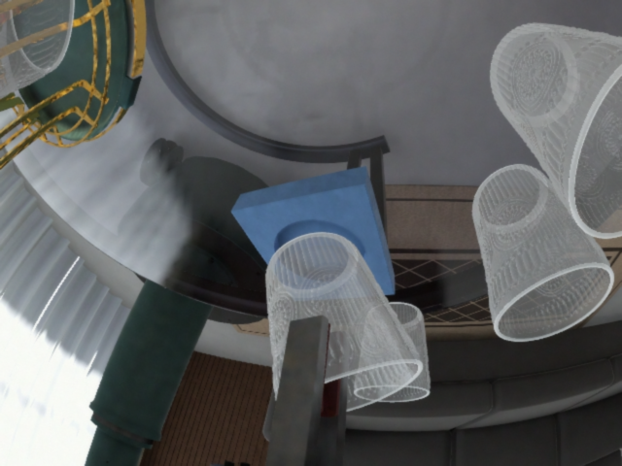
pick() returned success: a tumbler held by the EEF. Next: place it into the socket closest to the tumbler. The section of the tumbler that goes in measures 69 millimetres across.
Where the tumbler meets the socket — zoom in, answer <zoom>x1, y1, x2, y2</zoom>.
<zoom>140, 96, 510, 466</zoom>
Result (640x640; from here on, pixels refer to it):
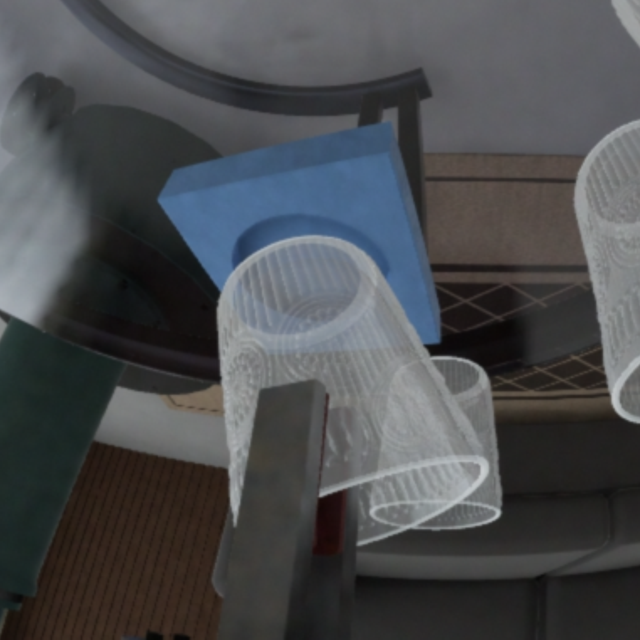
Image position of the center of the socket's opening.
x=309, y=273
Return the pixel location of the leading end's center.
x=298, y=293
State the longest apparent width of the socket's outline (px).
160 px
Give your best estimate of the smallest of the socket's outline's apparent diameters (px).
104 px
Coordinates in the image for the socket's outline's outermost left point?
x=231, y=257
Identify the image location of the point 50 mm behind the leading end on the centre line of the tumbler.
x=329, y=394
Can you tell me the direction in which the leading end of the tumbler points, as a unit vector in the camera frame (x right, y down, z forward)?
[-0.22, -0.63, 0.74]
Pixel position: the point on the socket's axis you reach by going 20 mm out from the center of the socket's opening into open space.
x=302, y=308
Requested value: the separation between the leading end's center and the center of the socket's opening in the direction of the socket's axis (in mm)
20.5 mm
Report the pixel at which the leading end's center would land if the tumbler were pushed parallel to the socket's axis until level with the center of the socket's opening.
x=305, y=256
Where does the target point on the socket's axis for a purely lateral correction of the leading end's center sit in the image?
x=302, y=309
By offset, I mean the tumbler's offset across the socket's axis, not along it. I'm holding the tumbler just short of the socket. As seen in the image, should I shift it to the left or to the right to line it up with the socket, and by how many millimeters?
To the right, 3.3 mm
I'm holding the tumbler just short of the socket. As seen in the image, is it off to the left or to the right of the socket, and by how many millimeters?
To the left, 3.3 mm
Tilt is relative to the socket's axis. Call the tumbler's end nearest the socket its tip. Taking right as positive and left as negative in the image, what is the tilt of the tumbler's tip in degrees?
-22°
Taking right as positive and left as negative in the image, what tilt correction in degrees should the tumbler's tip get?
22°
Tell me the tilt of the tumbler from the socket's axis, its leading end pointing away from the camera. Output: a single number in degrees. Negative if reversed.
8
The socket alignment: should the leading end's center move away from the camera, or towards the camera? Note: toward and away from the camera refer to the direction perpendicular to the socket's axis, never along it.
Away
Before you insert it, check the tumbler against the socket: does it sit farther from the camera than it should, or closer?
Closer
